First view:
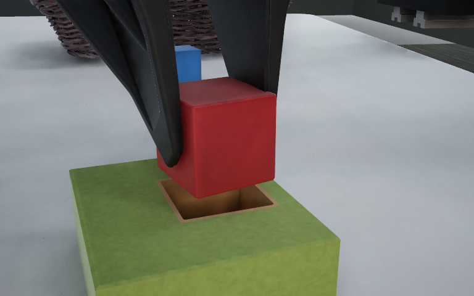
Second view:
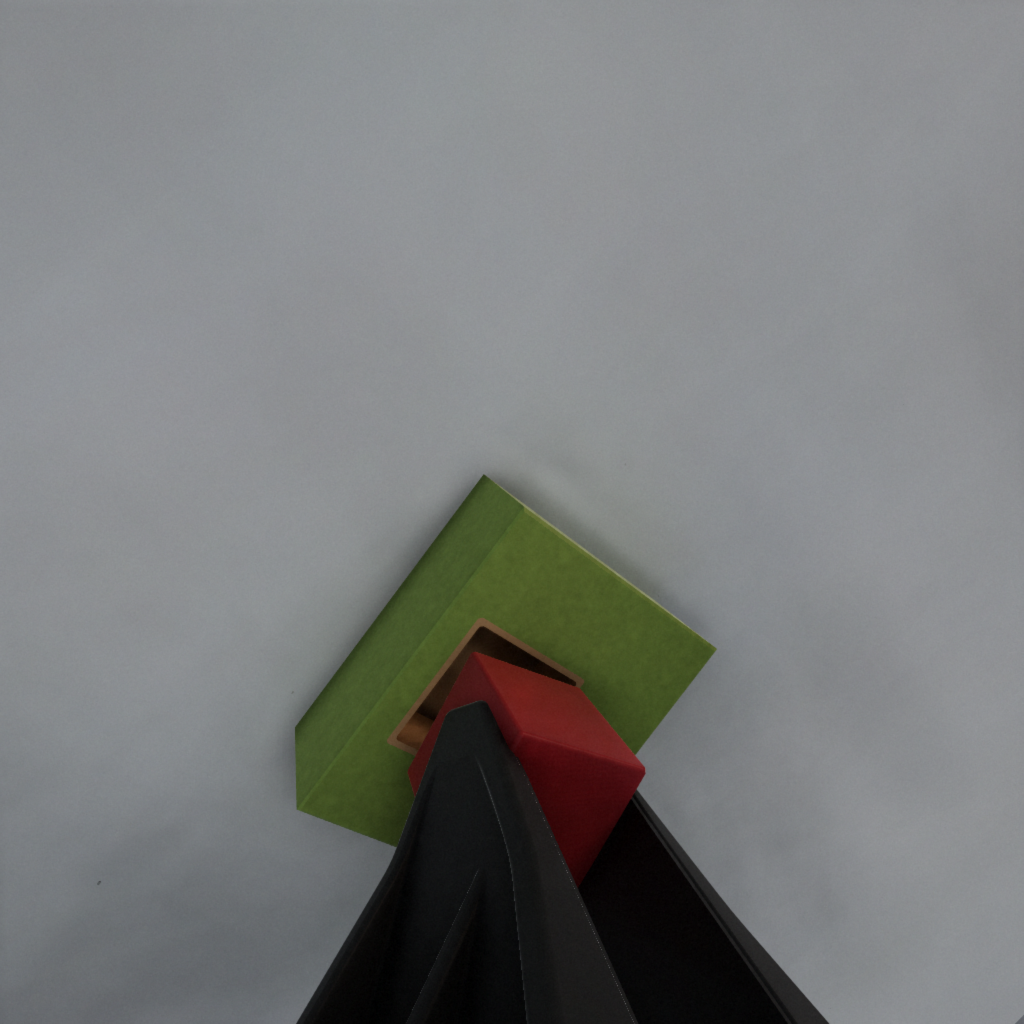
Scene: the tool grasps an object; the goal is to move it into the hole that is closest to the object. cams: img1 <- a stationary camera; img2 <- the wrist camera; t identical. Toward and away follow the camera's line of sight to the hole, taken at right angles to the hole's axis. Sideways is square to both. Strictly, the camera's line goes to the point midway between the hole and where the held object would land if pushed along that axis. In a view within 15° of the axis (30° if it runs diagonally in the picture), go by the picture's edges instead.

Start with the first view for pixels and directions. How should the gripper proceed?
Roll the object 10° clockwise, as seen from its back end. Shift the object 1 mm toward the camera. Then push it straight in.
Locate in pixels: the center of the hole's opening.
[214, 192]
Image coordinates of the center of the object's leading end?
[214, 173]
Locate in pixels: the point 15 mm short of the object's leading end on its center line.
[213, 130]
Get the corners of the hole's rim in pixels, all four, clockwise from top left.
[159, 181], [239, 169], [274, 204], [183, 220]
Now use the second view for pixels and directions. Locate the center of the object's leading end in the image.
[495, 728]
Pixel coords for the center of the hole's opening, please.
[489, 709]
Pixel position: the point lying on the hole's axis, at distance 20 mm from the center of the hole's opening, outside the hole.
[519, 767]
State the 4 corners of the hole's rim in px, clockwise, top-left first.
[481, 624], [577, 682], [497, 787], [394, 739]
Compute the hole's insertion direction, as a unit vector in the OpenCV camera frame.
[-0.32, -0.28, 0.90]
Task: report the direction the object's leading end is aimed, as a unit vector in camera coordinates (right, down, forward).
[-0.33, -0.28, 0.90]
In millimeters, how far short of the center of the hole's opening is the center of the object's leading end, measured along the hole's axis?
6 mm
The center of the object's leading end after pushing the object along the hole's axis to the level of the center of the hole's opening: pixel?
[487, 711]
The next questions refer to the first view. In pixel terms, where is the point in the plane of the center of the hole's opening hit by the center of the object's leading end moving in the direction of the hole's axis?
[214, 191]
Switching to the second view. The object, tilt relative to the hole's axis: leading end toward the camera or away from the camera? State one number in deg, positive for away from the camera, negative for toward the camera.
0
